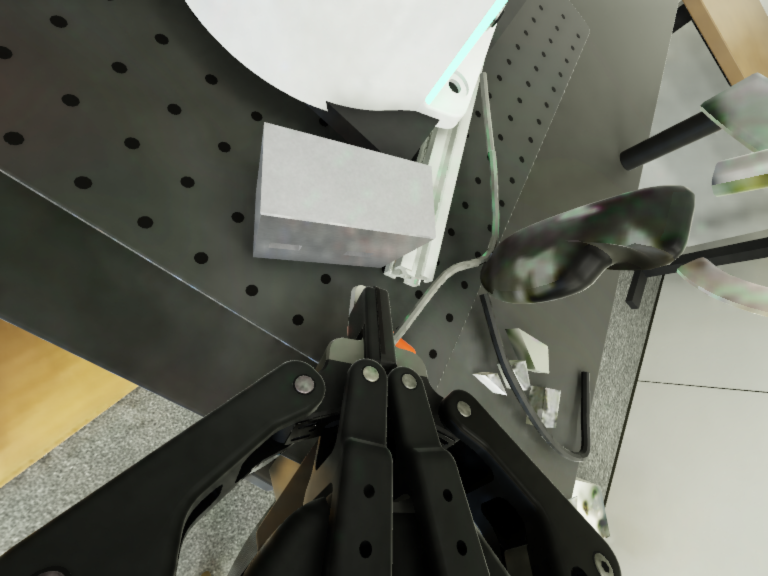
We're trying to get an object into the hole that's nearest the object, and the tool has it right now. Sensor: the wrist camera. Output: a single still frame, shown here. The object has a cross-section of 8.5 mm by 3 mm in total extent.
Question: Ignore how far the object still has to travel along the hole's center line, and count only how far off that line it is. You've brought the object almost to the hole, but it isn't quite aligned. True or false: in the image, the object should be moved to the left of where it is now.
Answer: True
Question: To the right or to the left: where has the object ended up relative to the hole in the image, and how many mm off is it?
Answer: To the right, 1.0 mm
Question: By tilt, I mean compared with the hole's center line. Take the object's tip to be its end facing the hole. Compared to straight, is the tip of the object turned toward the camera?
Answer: No
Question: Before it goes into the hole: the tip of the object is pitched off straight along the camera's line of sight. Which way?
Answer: Away from the lens
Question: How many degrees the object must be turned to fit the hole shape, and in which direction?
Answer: 19° counterclockwise
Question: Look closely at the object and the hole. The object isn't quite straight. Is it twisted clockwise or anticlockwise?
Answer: clockwise
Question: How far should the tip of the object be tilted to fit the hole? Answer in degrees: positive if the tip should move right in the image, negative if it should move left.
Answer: -6°
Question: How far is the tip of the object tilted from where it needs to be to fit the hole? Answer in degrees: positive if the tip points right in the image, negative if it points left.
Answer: +6°
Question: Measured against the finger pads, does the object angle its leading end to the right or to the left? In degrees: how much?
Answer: Unclear from this view: probably between 28° left and 8° right. A closer look or another angle would help.
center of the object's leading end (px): (361, 286)
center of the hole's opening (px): (358, 254)
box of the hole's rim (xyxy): [343, 250, 374, 257]
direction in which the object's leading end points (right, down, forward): [0.07, -0.94, 0.33]
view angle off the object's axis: 71°
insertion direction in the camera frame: [-0.03, -0.98, 0.17]
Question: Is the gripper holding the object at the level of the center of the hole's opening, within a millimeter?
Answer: no
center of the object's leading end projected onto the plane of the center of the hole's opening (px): (360, 253)
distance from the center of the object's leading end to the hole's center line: 1.3 mm
